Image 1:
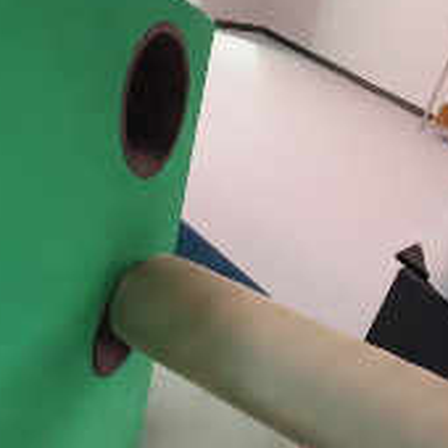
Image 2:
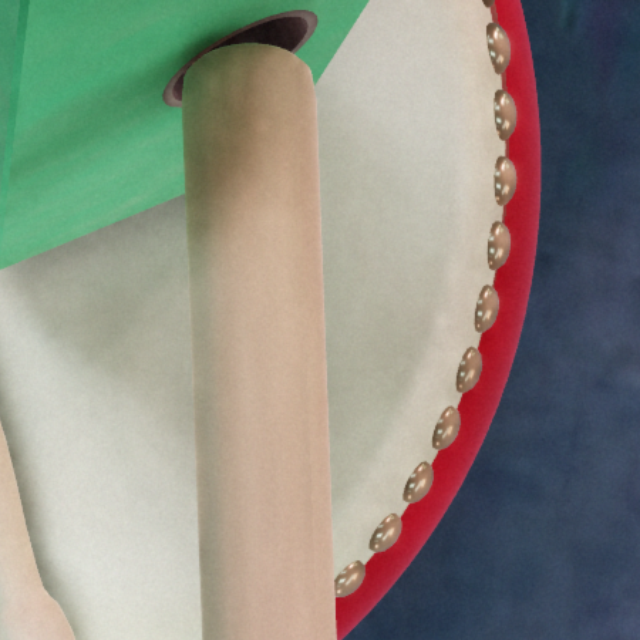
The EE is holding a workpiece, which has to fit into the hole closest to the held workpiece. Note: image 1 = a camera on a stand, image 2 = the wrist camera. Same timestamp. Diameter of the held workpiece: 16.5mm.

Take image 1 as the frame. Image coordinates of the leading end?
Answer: (144, 293)
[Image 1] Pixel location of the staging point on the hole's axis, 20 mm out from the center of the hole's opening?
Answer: (237, 348)
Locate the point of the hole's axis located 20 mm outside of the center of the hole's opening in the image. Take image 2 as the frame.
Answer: (305, 210)
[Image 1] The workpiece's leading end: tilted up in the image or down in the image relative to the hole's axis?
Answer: Up
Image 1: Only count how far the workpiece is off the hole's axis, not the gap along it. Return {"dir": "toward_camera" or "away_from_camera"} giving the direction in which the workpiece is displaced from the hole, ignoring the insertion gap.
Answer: {"dir": "toward_camera"}
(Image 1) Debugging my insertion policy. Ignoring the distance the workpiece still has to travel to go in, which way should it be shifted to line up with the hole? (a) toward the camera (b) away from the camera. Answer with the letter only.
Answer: b
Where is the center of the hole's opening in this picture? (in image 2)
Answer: (240, 60)
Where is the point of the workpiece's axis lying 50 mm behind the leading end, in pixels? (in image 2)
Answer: (263, 473)
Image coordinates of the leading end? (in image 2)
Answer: (247, 65)
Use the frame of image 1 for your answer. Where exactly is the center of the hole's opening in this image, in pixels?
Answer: (128, 317)
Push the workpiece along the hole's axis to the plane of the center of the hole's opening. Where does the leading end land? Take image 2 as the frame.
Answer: (237, 41)
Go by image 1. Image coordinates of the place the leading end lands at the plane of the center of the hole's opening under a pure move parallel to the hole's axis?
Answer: (126, 288)
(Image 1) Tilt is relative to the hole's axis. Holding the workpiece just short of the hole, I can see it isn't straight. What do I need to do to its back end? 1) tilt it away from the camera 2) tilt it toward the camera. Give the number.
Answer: 1
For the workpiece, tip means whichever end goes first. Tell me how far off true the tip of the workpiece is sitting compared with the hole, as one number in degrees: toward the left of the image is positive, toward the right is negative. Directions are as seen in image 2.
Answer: -21°
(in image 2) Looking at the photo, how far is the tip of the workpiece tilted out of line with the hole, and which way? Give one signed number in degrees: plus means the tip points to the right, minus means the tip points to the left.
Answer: 21°
